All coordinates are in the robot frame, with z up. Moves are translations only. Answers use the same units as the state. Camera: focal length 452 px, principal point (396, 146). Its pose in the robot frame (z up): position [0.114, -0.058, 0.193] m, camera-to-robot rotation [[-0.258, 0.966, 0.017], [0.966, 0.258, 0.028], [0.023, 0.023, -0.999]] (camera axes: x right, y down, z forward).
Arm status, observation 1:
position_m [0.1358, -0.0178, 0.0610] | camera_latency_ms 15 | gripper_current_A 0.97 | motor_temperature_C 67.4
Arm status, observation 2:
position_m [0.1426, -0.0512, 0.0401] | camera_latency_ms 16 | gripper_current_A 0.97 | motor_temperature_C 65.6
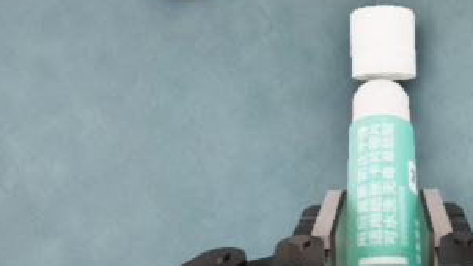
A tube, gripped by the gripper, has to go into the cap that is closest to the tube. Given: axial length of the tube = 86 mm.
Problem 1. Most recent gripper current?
0.97 A
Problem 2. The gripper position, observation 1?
[0.1358, -0.0178, 0.0610]
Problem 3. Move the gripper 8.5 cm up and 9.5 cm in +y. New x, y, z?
[0.1426, 0.0438, 0.1251]
